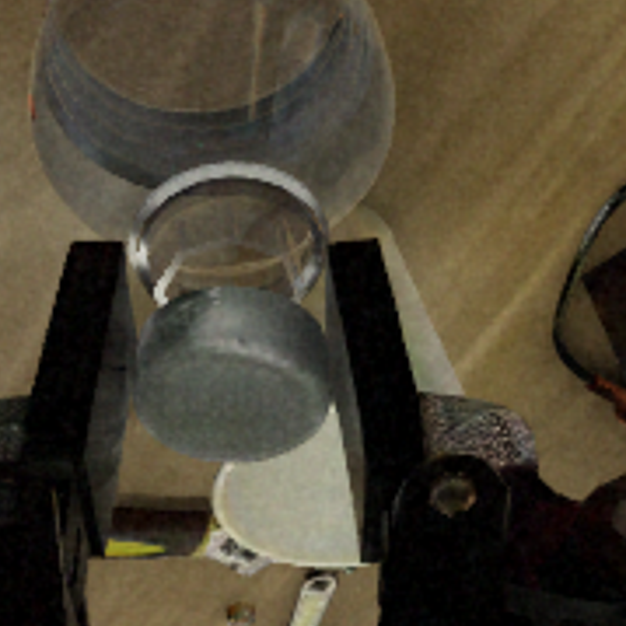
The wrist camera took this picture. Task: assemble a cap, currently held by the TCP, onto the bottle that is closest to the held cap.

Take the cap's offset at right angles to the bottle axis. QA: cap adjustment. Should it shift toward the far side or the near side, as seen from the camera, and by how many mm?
Near side, 3.3 mm
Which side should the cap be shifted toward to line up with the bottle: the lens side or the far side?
the lens side
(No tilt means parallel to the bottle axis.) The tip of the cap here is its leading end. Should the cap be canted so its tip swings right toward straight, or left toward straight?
Left
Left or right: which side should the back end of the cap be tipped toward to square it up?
Right
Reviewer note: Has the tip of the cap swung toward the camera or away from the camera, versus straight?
The tip has swung 3° toward the camera.
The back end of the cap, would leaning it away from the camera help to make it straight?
No
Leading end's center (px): [232, 350]
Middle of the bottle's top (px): [230, 292]
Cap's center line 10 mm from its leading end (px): [233, 408]
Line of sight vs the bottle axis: 44°
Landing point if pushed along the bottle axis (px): [228, 309]
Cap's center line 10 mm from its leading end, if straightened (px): [238, 405]
